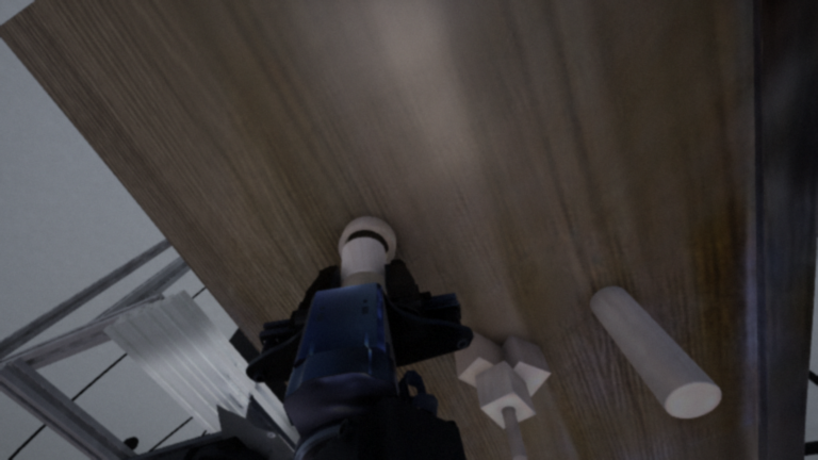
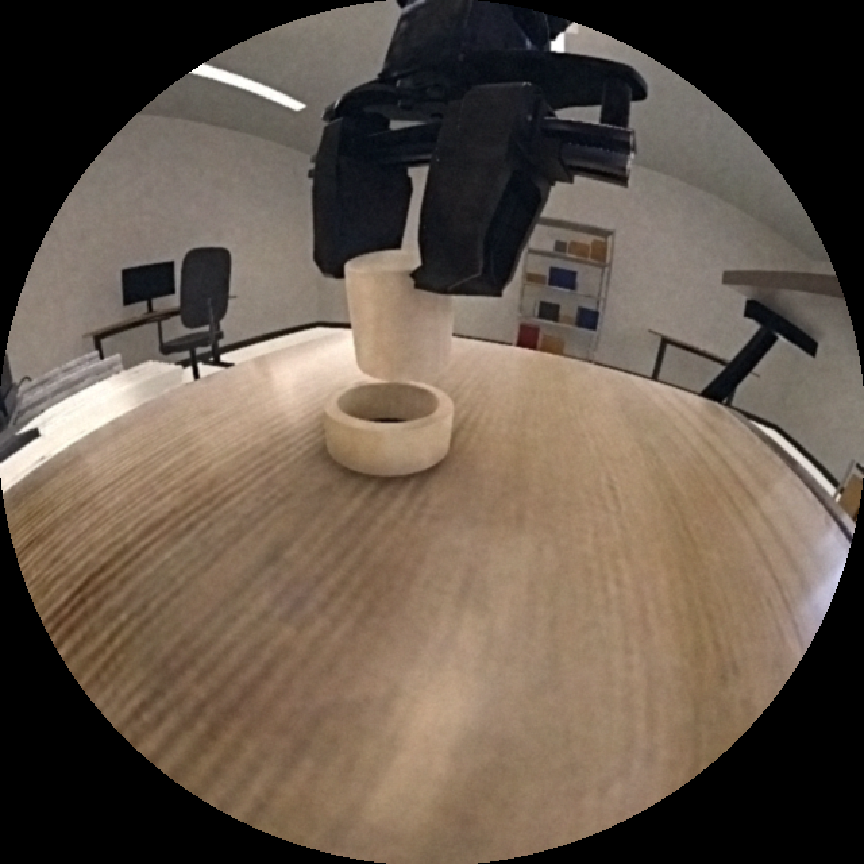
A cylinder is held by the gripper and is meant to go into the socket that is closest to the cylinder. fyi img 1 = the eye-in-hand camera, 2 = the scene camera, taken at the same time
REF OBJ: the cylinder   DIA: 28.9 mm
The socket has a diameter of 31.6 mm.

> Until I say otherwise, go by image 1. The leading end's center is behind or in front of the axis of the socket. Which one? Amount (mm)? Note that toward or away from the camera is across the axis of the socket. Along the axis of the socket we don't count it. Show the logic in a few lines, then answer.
Image 1: leading end at (363, 253), socket at (366, 250)
Image 2: leading end at (403, 355), socket at (388, 398)
Let g be the gap along the axis, d the offset away from image 1's camera, and s the offset to the right in image 1
s ≈ -1.1 mm
In image 1 it looks 2.3 mm out along the axis: 0.5 g + 0.87 d = 2.3
In image 2 it looks 13.5 mm out along the axis: 0.93 g - 0.13 d - 0.35 s = 13.5
Solving: g = 13.4 mm, d = -5.1 mm
=> 5.1 mm in front

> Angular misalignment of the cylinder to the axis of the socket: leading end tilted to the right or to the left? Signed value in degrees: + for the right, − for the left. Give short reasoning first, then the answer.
Leading end at (363, 253)
20 mm back along its center line: (364, 275)
If it were straight, that would be at (358, 268)
The difference has a component of 7.5 px to the right
At about 1.61 px/mm, that's 7.5 / 1.61 = 4.7 mm
Its rear end leans asin(4.7 / 20) = 14° that way, so its leading end points to the left
=> -14

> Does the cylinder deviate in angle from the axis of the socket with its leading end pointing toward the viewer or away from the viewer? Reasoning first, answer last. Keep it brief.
Leading end at (363, 253)
20 mm back along its center line: (364, 275)
If it were straight, that would be at (358, 268)
The difference has a component of 5.1 px away from the viewer
At about 1.36 px/mm, that's 5.1 / 1.36 = 3.7 mm
Its rear end leans asin(3.7 / 20) = 11° that way, so its leading end points toward the viewer
=> toward

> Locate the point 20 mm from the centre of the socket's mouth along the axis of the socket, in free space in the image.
(361, 264)

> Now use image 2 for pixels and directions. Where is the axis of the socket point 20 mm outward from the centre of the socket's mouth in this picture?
(390, 335)

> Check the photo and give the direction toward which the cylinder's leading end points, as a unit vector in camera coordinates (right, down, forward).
[-0.01, 0.70, 0.71]

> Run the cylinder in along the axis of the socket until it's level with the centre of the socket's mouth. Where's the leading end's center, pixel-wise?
(401, 395)

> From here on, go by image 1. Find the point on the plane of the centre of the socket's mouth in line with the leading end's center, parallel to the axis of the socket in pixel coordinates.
(366, 244)
